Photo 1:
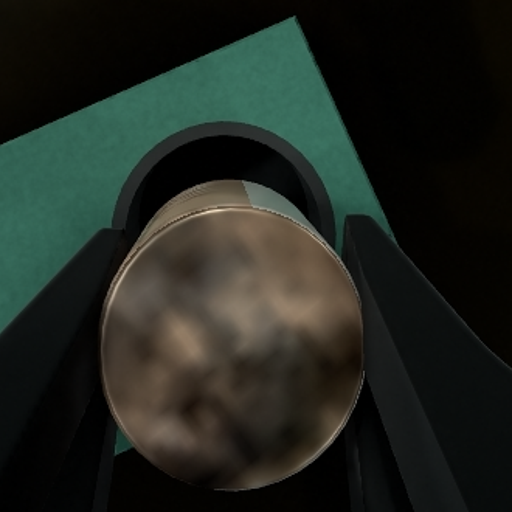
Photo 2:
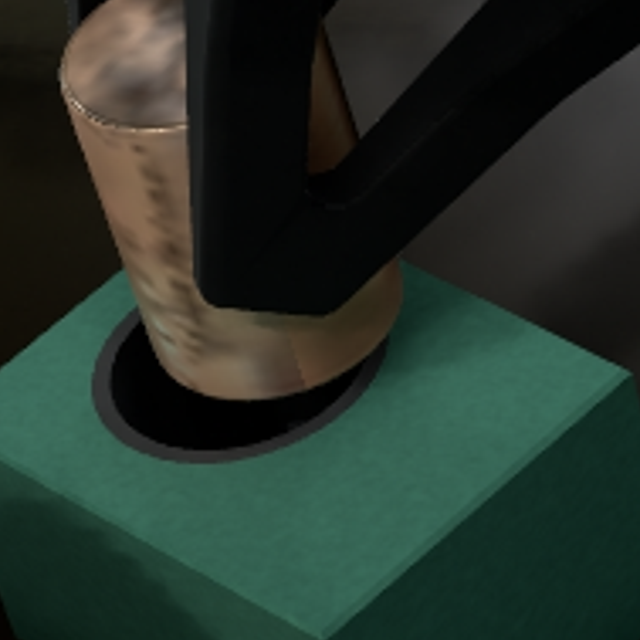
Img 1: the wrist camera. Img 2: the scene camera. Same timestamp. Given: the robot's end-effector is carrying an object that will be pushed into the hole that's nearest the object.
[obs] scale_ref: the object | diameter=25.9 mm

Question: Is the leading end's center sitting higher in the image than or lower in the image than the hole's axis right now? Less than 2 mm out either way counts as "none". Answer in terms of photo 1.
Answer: lower
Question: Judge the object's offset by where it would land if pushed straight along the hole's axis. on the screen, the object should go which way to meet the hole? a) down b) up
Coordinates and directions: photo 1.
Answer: b
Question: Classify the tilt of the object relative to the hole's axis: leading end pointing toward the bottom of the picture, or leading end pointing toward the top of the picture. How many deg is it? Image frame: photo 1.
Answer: down, 1°
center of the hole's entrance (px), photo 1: x=223, y=235
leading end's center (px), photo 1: x=228, y=279
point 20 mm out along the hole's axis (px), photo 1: x=223, y=260
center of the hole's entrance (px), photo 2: x=239, y=357
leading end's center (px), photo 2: x=279, y=315
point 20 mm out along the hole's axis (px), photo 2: x=190, y=208
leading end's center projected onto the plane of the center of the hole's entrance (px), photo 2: x=285, y=333
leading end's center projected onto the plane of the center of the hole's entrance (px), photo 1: x=228, y=276
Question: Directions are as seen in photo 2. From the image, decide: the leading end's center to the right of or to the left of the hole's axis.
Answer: right
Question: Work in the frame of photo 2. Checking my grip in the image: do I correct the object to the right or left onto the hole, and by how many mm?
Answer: Left, 5.1 mm
